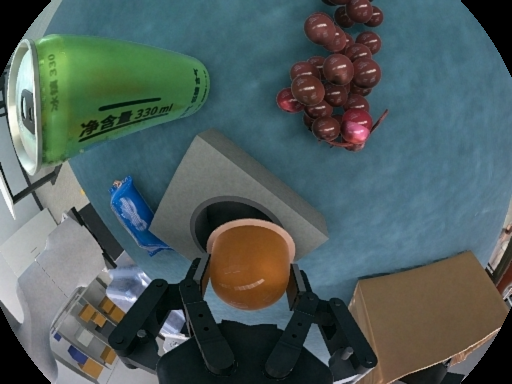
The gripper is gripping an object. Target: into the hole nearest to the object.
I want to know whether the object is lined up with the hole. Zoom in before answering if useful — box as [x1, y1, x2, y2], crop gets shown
[130, 160, 340, 370]
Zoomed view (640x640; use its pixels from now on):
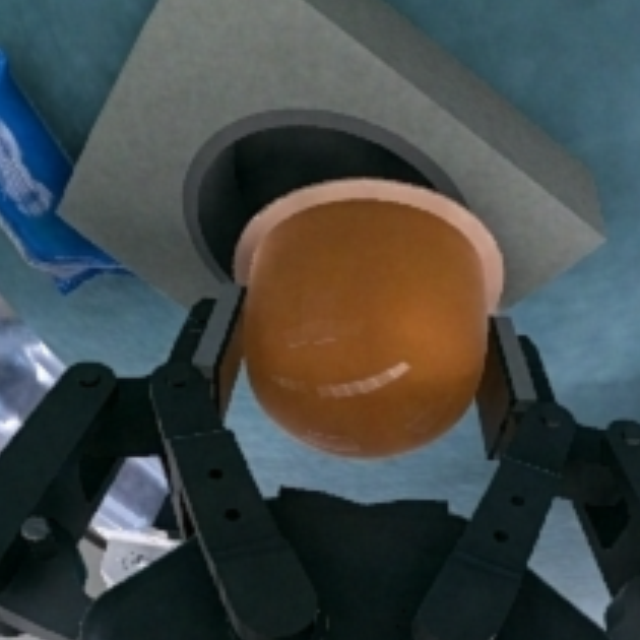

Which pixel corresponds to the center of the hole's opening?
(323, 243)

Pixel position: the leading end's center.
(368, 283)

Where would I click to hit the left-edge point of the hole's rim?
(197, 199)

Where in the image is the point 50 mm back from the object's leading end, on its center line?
(359, 430)

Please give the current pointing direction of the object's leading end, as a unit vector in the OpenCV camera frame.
[0.02, -0.49, 0.87]

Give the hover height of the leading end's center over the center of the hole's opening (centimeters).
0.99 cm

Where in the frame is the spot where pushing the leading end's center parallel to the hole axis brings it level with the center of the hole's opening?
(373, 261)

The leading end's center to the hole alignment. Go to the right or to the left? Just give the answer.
Left

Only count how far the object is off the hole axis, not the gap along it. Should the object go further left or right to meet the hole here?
left

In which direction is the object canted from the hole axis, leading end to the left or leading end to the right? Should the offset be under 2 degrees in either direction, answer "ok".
Left

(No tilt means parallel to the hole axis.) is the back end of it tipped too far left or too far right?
right

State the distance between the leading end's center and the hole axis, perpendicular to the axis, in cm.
1.68 cm
